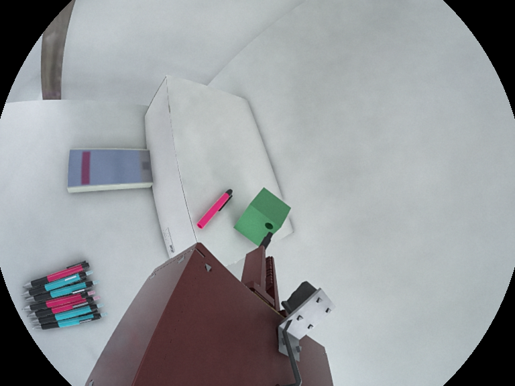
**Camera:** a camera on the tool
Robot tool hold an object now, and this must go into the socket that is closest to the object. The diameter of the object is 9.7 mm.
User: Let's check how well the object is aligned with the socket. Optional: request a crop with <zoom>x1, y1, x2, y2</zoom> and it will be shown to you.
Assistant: <zoom>230, 170, 330, 270</zoom>
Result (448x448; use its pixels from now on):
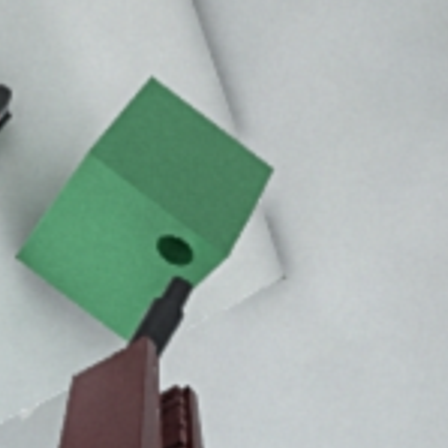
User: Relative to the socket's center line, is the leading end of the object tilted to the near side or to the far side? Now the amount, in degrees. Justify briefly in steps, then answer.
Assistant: Leading end at [182, 284]
10 mm back along its center line: [166, 312]
If it were straight, that would be at [167, 309]
The difference has a component of 3.1 px to the far side
At about 2.36 px/mm, that's 3.1 / 2.36 = 1.3 mm
Its rear end leans asin(1.3 / 10) = 7° that way, so its leading end points to the near side
=> 7° to the near side
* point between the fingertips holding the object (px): [134, 388]
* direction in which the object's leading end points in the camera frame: [0.46, -0.60, 0.66]
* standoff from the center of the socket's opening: 9.2 mm
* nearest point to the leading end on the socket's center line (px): [161, 272]
